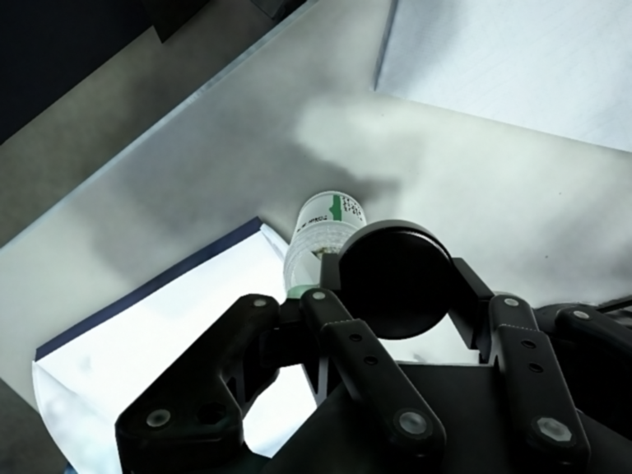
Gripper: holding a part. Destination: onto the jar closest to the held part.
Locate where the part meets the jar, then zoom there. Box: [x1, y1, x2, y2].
[260, 50, 620, 410]
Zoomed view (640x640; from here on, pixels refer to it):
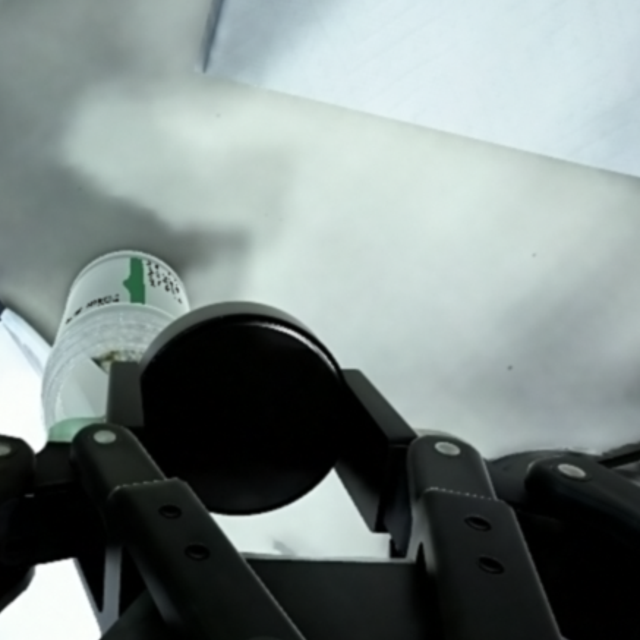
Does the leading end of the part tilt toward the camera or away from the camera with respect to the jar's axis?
away
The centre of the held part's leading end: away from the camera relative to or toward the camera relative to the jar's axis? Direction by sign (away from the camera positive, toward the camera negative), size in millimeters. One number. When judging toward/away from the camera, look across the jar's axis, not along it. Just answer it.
-3.9
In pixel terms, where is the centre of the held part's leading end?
(232, 399)
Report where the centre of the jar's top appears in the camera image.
(125, 417)
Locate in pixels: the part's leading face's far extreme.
(244, 490)
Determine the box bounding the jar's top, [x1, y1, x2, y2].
[43, 339, 208, 489]
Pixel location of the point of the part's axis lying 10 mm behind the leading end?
(238, 415)
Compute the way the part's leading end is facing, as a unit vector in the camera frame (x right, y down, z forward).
[0.05, -0.27, 0.96]
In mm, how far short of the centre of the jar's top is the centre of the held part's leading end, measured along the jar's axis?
6.5 mm
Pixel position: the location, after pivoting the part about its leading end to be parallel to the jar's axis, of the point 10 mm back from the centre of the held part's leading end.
(239, 417)
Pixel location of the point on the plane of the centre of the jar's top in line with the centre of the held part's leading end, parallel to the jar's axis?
(229, 389)
